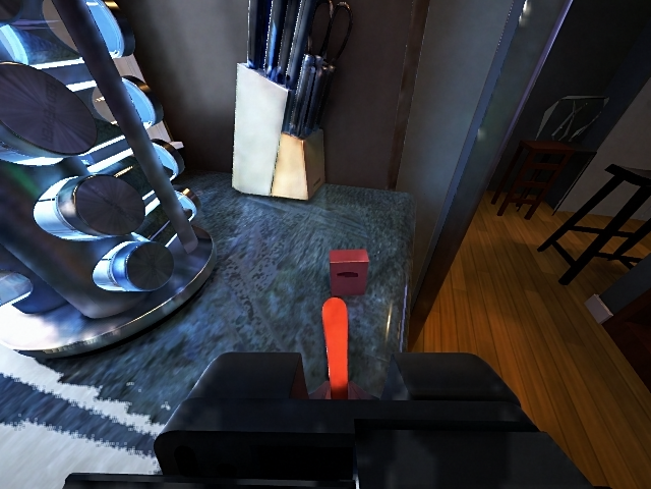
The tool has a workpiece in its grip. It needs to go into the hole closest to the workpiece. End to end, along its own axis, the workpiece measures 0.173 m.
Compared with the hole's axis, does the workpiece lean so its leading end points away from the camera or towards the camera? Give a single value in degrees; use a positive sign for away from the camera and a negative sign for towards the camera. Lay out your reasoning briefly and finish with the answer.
If it were straight, the workpiece would be seen about 52° from end-on
It's seen about 53° from end-on
Its rear end leans 53 - 52 = 1° away from the camera, so its leading end points towards the camera
Answer: -1

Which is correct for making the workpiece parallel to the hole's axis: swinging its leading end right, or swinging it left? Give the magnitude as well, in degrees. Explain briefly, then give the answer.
Leading end at (334, 298)
50 mm back along its center line: (338, 353)
If it were straight, that would be at (337, 353)
The difference has a component of 0.4 px right
At about 1.32 px/mm, that's 0.4 / 1.32 = 0.3 mm
Its rear end leans asin(0.3 / 50) = 0° that way
Answer: 0°

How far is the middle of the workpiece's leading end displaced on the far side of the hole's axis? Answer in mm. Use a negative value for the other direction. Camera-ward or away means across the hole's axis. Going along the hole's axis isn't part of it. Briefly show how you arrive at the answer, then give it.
Leading end at (334, 298), hole at (347, 274)
Gap along the axis ≈ 26.5 mm
Pushed straight in, it lands at (333, 278)
Its miss has a component of 2.1 px away from the camera
Scale that way ≈ 0.67 px/mm
Offset = 2.1 / 0.67 = 3.1 mm
Answer: 3.1
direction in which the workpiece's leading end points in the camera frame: [-0.02, -0.62, 0.79]
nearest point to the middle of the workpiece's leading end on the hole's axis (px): (350, 295)
